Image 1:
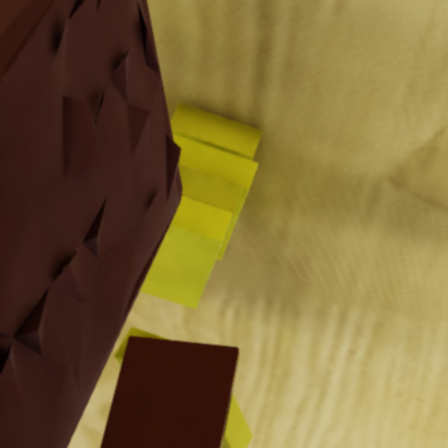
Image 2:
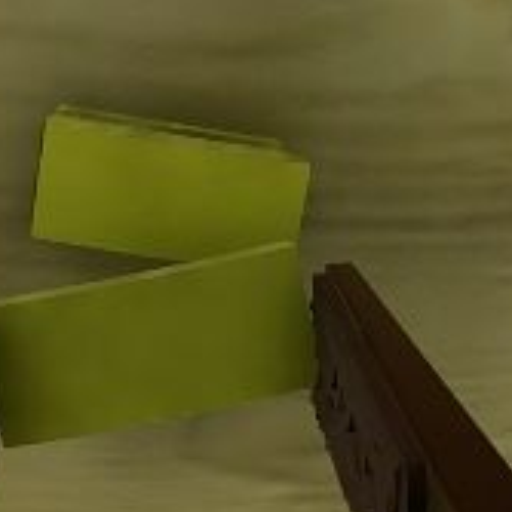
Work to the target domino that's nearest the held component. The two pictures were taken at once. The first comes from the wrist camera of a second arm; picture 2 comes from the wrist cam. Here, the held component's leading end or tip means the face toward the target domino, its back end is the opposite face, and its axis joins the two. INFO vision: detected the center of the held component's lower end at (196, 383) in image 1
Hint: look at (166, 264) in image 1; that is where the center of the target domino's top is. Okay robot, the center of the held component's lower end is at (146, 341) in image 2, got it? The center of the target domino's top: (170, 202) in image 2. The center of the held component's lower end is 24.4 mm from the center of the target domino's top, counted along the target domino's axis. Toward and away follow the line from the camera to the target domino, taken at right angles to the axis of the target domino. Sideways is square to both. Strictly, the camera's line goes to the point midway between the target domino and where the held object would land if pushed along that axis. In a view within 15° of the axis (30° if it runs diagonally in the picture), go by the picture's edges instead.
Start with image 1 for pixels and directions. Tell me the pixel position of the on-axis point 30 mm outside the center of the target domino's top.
(119, 385)
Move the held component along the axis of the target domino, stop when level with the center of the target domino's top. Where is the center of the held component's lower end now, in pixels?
(230, 286)
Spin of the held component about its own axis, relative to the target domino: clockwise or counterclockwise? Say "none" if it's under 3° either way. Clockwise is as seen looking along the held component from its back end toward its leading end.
counterclockwise
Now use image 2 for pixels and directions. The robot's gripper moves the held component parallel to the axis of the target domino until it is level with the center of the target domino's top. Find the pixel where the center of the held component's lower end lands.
(149, 287)
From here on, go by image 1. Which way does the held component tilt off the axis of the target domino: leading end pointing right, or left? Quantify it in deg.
right, 9°
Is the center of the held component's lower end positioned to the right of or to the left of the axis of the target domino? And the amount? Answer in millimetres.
right, 15.5 mm
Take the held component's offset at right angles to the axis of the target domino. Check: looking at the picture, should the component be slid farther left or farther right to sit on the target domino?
Farther left
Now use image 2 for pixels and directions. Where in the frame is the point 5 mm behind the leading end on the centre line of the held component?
(146, 349)
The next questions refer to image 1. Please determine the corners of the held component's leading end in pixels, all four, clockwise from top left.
(131, 325), (216, 355), (253, 435), (178, 408)
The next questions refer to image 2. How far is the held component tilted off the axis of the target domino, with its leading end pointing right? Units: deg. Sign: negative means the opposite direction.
0
